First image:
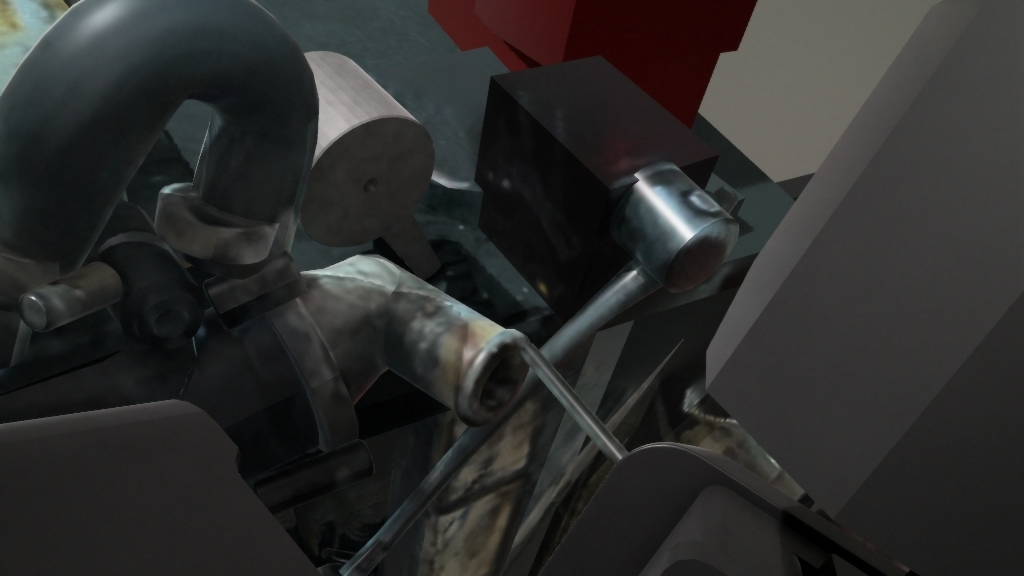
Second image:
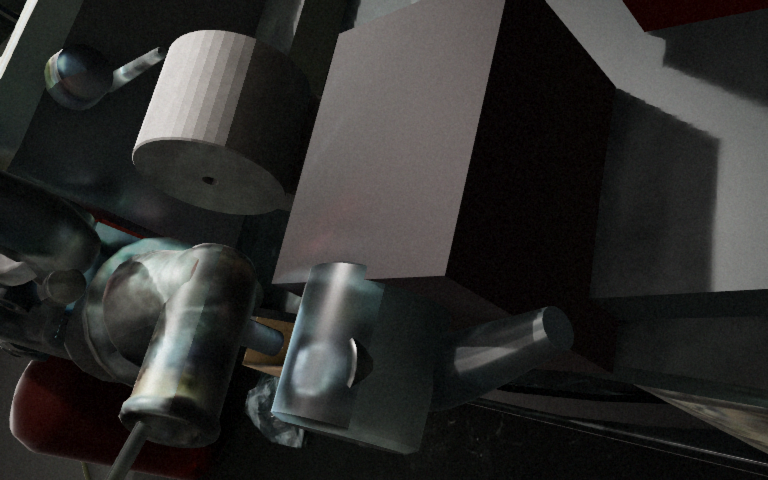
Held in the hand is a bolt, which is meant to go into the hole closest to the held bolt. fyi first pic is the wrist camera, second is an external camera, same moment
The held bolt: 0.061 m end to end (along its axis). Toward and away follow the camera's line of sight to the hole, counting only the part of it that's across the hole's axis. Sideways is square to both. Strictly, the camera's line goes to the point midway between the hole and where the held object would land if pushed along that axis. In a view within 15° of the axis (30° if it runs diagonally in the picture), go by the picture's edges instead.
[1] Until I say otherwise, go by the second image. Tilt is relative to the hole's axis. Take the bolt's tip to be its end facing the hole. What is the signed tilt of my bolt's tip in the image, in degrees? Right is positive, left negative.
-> 14°
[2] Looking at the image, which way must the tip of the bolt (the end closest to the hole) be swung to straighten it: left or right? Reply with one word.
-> left
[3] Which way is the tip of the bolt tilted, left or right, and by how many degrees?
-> Right, 14 degrees
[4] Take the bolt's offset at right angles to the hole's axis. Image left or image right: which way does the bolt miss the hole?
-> Image right
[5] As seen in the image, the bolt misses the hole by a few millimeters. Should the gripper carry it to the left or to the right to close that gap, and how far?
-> To the left, 1.8 mm
